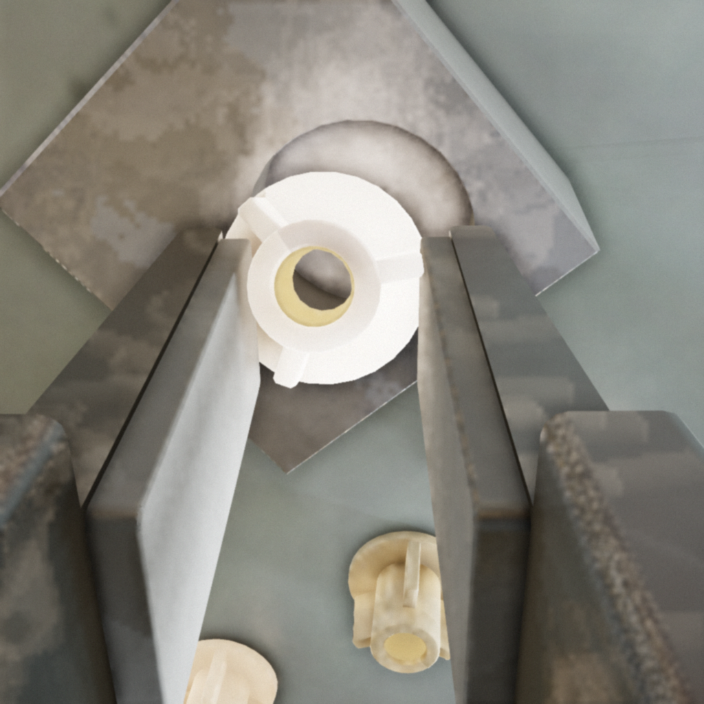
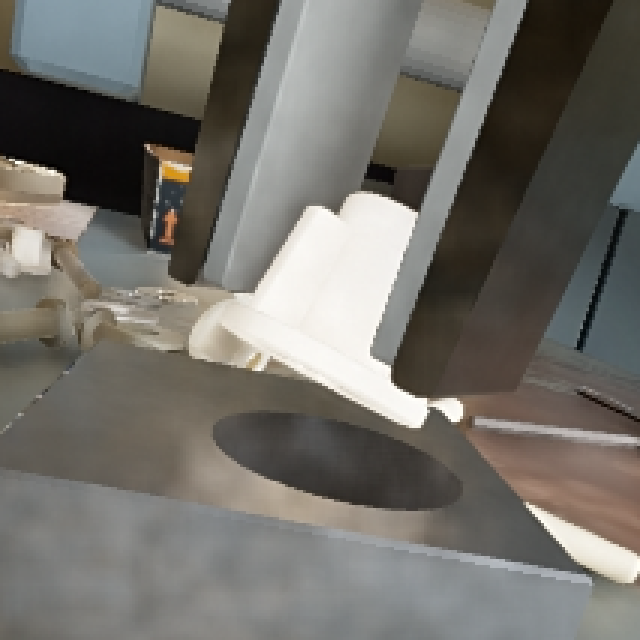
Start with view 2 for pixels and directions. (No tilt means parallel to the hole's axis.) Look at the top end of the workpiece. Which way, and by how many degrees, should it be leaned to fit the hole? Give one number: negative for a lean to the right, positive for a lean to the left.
+15°
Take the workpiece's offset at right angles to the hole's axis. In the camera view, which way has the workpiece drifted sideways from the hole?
To the left
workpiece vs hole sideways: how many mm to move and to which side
4.1 mm, right
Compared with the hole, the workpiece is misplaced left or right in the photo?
Left
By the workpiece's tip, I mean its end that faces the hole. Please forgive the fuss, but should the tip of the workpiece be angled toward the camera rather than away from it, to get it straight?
No
